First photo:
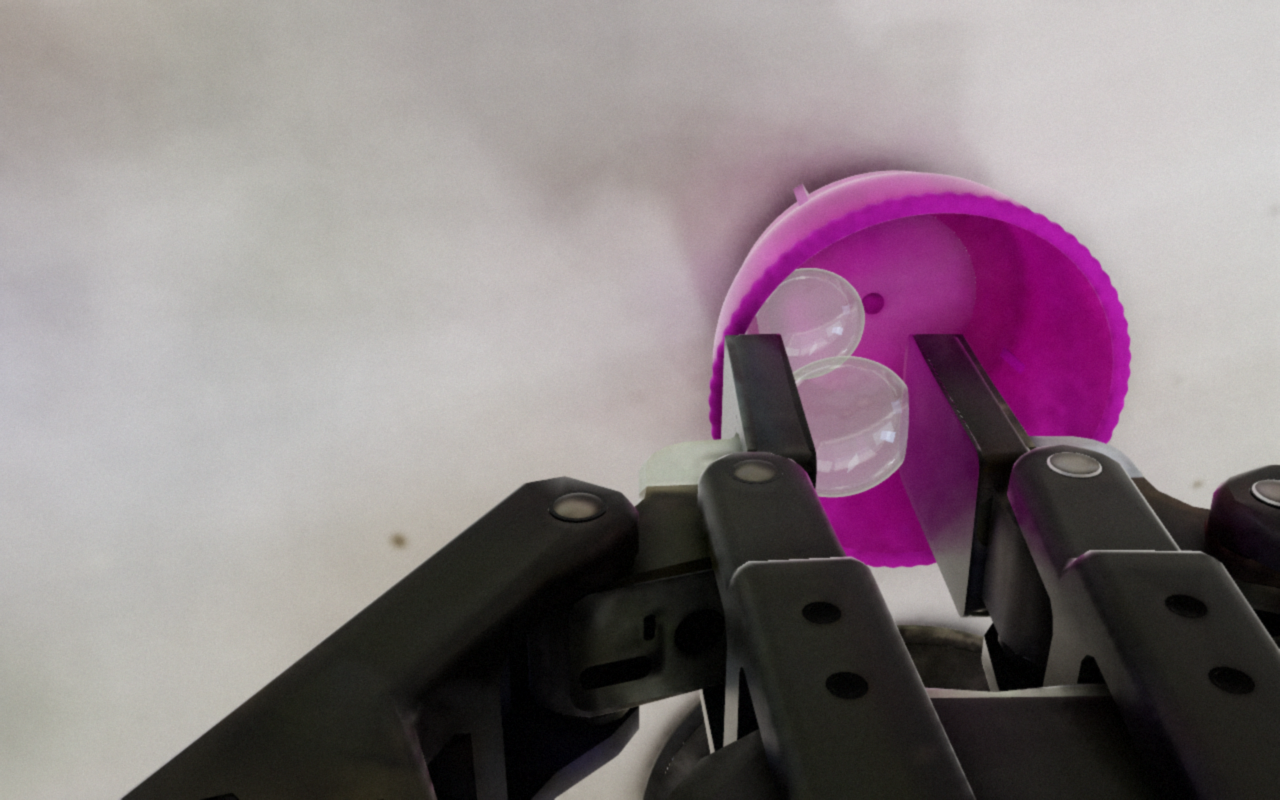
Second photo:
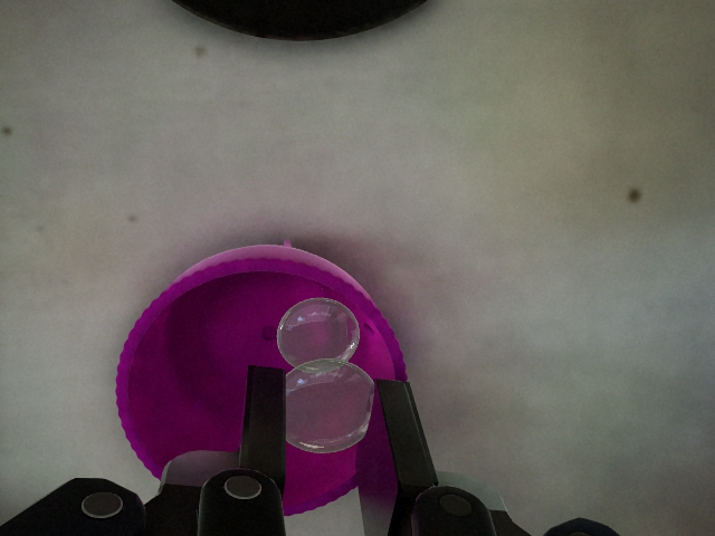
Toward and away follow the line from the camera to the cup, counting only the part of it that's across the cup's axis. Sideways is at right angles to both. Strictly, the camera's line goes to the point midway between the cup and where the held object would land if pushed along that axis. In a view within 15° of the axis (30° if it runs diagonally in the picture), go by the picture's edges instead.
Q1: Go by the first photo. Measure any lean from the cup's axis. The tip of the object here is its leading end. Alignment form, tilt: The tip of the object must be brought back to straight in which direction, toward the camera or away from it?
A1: The tip must be brought back 4° toward the camera.

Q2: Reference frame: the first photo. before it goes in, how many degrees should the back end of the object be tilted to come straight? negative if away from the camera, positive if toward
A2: -4°

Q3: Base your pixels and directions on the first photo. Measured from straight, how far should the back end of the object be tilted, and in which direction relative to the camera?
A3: 4°, away from the camera

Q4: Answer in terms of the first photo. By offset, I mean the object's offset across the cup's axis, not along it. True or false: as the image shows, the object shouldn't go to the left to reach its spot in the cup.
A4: True

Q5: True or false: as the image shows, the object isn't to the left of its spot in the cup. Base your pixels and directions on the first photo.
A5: False
